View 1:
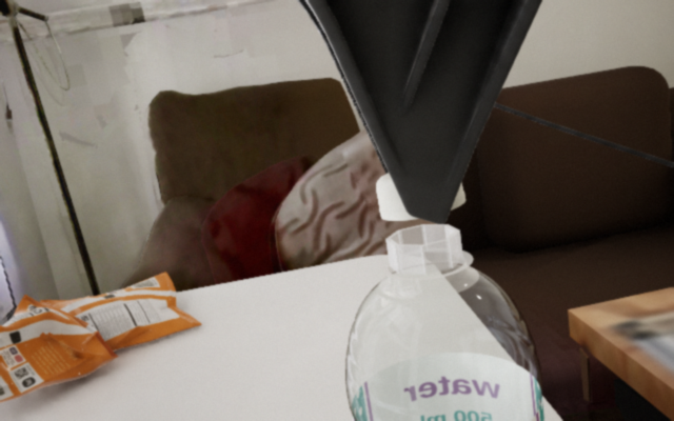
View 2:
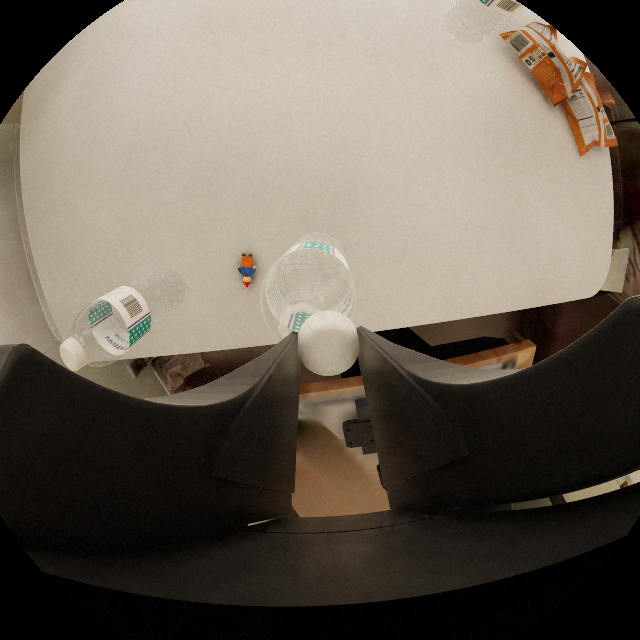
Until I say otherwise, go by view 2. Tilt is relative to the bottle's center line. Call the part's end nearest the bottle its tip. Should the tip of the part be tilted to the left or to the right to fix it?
The tip should be tilted to the right.

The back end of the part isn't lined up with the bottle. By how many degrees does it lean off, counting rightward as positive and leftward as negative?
+2°

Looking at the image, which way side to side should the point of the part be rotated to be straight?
Right

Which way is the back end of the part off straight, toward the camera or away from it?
Toward the camera, by 4°.

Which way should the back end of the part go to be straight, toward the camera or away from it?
Away from the camera, by 4°.

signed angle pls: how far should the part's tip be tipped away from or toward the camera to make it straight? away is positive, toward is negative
-4°

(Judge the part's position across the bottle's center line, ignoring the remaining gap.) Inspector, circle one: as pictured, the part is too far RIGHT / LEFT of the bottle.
Right
